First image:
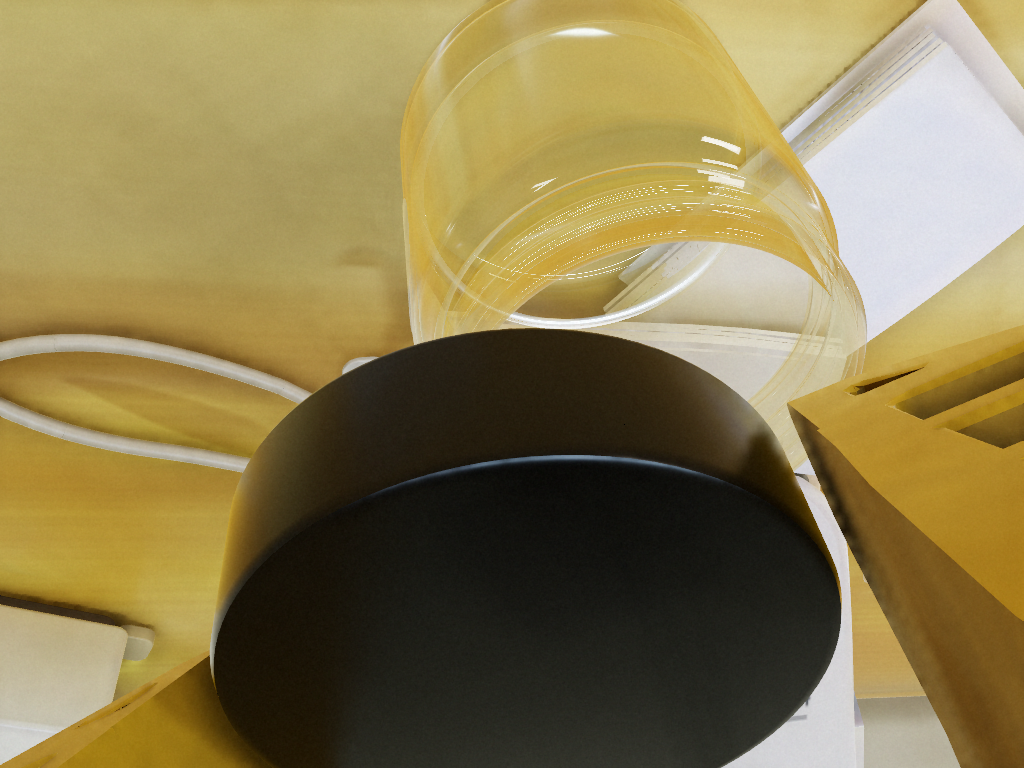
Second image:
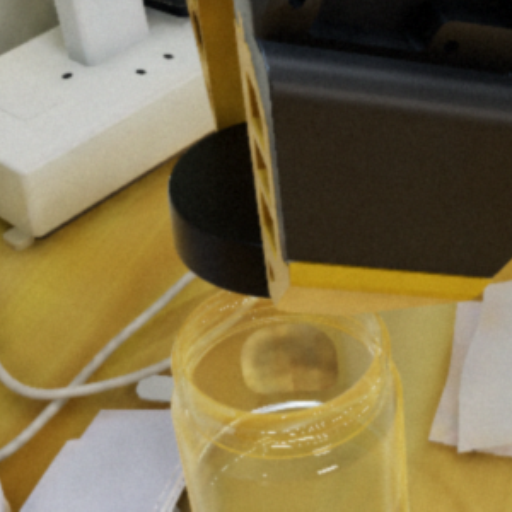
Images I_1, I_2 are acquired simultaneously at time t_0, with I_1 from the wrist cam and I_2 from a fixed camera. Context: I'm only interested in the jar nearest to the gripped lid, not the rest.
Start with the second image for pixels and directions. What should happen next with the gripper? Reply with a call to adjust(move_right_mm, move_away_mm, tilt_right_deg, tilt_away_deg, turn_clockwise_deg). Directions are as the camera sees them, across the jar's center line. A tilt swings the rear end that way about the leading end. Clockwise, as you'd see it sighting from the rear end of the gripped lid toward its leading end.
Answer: adjust(-5.6, -15.7, -3, 0, 0)
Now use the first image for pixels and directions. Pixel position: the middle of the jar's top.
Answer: (656, 404)
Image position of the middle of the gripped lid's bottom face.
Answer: (517, 544)
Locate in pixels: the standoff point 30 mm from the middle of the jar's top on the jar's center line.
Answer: (741, 661)
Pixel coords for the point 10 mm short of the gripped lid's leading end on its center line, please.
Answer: (530, 640)
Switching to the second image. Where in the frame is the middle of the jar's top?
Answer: (278, 342)
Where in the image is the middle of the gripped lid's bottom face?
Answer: (291, 228)
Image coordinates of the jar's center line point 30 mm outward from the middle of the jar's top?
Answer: (263, 225)
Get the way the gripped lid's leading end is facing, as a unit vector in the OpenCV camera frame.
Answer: [0.09, 0.83, 0.56]
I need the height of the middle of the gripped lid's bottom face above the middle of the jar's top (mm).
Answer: 16.8
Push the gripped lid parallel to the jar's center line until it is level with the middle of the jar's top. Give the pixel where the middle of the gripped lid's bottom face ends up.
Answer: (299, 290)
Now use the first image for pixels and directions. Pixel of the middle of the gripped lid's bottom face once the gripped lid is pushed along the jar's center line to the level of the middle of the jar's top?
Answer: (496, 411)
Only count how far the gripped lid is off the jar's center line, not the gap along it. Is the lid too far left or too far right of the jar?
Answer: left
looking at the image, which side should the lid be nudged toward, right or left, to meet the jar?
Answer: right
